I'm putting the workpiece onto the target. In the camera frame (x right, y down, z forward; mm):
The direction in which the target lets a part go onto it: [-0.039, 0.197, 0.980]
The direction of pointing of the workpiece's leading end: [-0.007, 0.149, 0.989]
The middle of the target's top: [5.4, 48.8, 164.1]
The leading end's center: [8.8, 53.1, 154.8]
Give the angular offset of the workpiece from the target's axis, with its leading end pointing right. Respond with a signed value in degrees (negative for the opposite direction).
2
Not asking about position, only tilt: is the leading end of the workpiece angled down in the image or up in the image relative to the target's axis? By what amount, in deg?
up, 3°
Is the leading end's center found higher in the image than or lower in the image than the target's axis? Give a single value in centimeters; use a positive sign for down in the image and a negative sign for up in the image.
0.61
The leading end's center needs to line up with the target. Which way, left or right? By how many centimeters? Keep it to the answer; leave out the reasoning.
left, 0.31 cm
